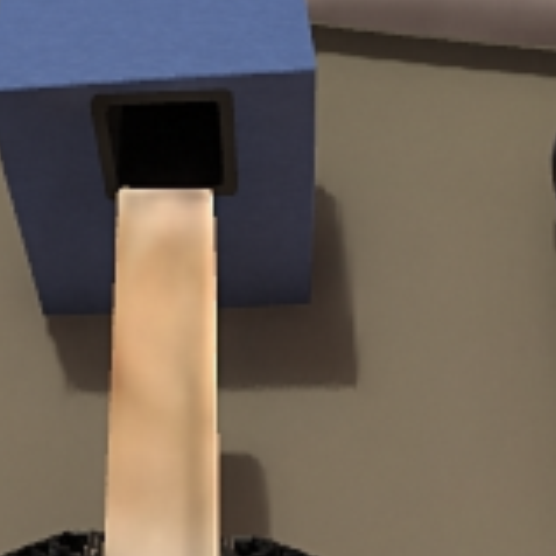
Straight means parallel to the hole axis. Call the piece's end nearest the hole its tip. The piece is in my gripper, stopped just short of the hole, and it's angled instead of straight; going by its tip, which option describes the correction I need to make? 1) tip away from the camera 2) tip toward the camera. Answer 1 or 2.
1

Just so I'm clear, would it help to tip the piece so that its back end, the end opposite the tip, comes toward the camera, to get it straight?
Yes

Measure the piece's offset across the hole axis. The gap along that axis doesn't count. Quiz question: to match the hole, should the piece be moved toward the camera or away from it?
Away from it

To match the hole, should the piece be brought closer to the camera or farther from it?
Farther

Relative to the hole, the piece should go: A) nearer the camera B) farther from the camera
B
